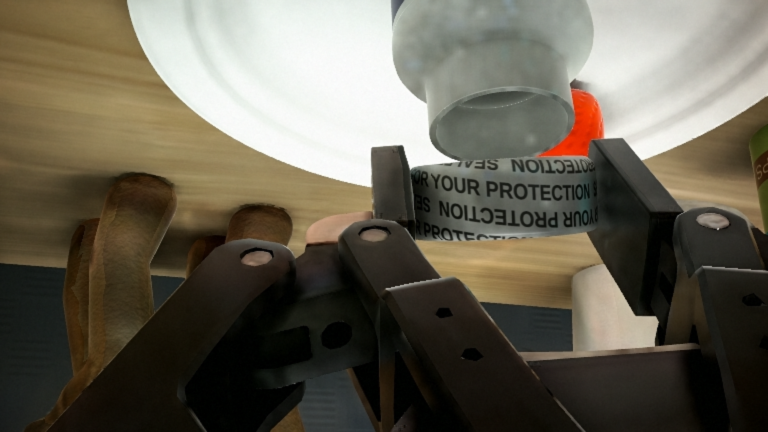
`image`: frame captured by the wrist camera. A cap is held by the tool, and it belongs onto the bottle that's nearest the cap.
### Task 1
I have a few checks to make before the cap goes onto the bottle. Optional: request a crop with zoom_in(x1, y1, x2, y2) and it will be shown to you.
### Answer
zoom_in(360, 0, 700, 340)
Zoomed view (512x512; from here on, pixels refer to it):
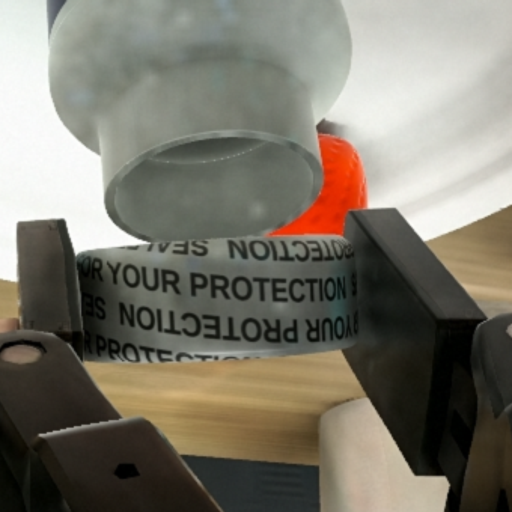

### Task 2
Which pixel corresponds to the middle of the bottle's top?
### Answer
(213, 194)

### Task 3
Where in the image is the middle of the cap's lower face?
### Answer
(208, 243)

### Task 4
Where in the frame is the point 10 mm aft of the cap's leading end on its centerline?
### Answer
(211, 315)

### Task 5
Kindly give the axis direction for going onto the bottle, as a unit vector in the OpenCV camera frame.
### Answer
[-0.04, -0.90, 0.44]

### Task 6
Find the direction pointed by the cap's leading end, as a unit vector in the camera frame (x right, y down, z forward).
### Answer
[-0.06, -1.00, -0.03]

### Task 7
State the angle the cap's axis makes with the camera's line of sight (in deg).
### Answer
88

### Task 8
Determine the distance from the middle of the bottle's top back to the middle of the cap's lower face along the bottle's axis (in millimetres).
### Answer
10

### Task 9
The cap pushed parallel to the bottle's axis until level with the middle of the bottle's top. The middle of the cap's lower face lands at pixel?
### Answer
(201, 183)

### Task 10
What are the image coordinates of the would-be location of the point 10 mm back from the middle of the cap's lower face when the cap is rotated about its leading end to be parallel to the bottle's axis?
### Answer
(215, 307)

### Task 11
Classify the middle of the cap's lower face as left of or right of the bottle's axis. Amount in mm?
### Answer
2 mm left

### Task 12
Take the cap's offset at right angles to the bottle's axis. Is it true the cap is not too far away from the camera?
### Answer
Yes

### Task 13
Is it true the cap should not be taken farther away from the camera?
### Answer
No

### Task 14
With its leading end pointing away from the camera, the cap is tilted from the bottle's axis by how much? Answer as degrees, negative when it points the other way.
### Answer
-27

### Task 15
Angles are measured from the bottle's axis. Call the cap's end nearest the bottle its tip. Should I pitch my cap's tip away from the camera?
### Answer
Yes.
